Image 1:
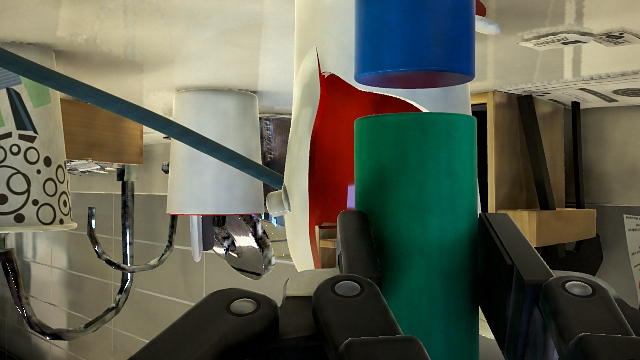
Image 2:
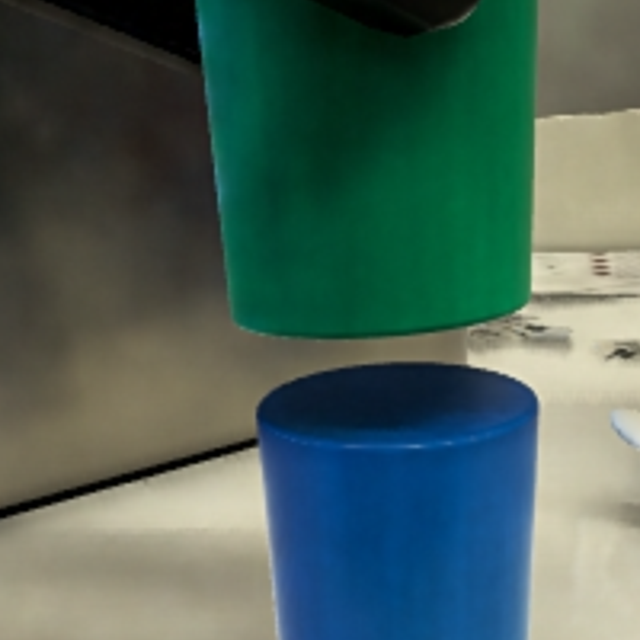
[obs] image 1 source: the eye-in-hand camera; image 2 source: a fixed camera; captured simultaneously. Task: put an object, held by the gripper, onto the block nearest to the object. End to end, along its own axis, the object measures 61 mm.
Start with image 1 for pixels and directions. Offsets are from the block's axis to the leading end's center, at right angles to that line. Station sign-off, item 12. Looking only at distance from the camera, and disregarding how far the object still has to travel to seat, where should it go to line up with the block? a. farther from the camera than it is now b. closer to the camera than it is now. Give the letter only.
a
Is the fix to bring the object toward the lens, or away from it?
Away from the lens, 1.7 mm.
